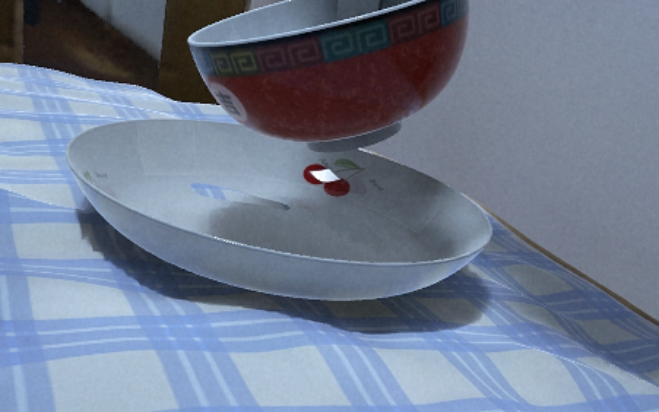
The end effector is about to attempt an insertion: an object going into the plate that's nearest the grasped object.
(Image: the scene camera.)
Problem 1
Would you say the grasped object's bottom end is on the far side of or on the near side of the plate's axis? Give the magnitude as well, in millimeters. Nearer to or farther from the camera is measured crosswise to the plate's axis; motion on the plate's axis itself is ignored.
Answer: Hard to tell from this view: somewhere between 8.0 mm to the near side and 3.0 mm to the far side. A closer look or another angle would help.
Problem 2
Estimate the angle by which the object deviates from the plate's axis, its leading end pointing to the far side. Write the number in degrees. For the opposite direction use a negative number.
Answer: 5
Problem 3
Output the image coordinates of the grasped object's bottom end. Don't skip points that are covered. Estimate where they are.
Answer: (354, 134)
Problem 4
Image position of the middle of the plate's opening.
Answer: (290, 177)
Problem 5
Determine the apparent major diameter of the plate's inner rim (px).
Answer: 426
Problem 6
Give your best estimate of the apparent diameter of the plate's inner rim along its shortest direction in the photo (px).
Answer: 118
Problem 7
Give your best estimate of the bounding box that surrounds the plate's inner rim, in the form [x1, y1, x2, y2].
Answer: [70, 119, 487, 262]
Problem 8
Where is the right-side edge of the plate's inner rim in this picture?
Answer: (485, 219)
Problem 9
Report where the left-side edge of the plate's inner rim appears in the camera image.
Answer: (83, 133)
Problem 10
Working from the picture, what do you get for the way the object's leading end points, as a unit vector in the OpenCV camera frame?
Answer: [0.20, 0.86, 0.48]
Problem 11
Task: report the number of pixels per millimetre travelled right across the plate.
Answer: 2.2
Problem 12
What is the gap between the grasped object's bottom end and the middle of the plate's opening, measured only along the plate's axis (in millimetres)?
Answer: 26.0
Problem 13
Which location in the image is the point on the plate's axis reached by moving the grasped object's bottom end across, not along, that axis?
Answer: (300, 121)
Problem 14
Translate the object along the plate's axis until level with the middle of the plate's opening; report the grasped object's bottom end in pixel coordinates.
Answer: (342, 190)
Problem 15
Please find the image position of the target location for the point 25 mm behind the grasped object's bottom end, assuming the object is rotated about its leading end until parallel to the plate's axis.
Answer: (366, 77)
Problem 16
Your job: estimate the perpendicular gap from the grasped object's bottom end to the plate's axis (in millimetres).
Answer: 24.6
